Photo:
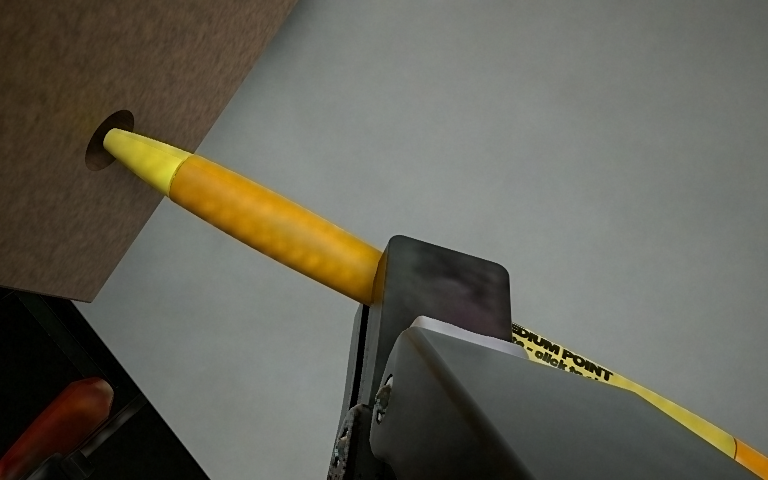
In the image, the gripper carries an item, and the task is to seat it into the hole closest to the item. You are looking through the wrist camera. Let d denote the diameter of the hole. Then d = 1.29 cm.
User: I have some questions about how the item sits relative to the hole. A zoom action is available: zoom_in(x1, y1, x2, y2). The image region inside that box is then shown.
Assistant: zoom_in(20, 0, 270, 250)
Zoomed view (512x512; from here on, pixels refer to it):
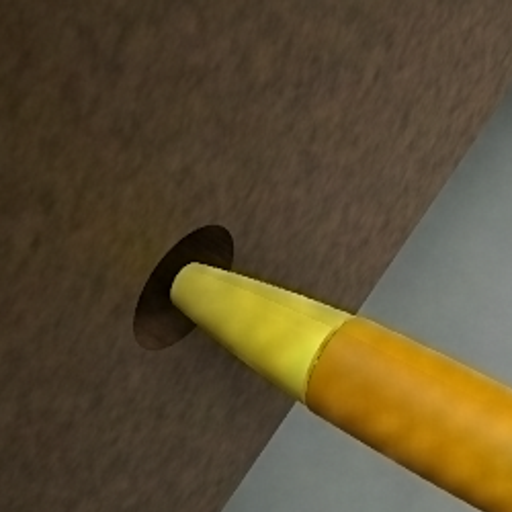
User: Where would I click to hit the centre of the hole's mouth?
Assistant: (185, 288)
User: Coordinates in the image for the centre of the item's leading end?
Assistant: (183, 282)
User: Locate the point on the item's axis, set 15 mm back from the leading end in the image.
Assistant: (329, 360)
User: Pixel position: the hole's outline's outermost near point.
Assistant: (154, 268)
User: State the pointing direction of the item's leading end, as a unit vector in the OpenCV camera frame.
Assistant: [-0.88, -0.47, 0.09]
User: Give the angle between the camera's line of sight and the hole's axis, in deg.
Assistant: 63
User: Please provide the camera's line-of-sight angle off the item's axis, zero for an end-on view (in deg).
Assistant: 65
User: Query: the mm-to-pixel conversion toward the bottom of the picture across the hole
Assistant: 11.3
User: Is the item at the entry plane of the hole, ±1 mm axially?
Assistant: Yes
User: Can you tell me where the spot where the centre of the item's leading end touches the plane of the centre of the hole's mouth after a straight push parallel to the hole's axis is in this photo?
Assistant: (179, 280)
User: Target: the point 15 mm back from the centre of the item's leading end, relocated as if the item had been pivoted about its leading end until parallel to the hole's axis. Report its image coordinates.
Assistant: (321, 370)
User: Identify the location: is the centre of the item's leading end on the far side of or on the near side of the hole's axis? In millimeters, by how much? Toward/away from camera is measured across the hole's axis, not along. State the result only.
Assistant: 2 mm to the near side
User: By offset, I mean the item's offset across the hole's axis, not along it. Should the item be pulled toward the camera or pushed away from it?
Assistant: pushed
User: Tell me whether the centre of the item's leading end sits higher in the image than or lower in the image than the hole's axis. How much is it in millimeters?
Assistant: 0 mm
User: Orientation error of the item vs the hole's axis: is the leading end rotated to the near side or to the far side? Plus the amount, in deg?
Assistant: 1 degree to the near side
